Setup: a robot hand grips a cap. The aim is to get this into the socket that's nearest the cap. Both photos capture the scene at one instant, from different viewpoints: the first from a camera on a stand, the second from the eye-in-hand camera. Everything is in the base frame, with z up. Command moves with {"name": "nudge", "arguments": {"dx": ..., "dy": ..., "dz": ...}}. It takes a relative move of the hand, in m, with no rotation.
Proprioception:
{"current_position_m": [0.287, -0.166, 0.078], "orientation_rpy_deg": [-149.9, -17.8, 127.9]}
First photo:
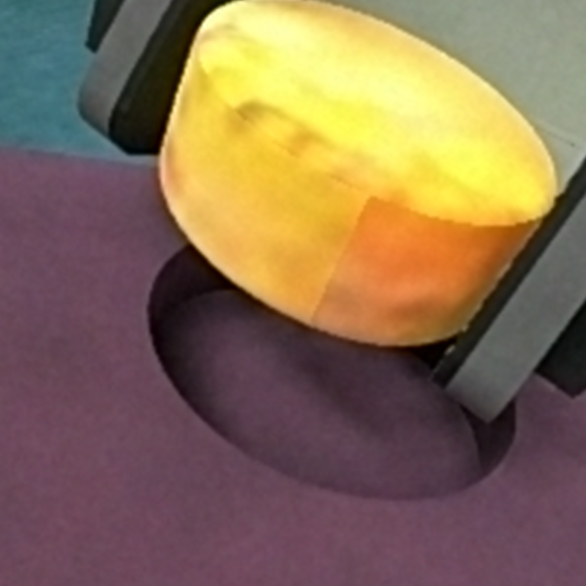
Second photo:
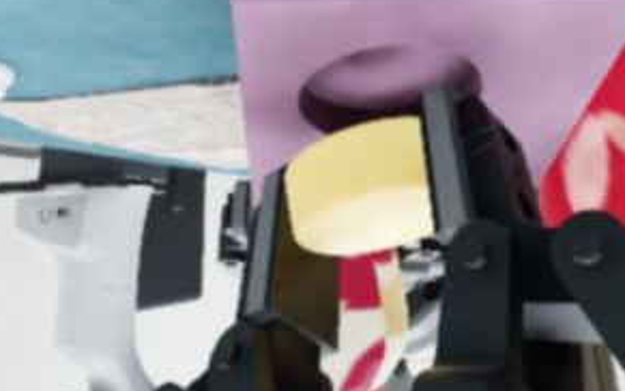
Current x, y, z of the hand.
[0.287, -0.166, 0.078]
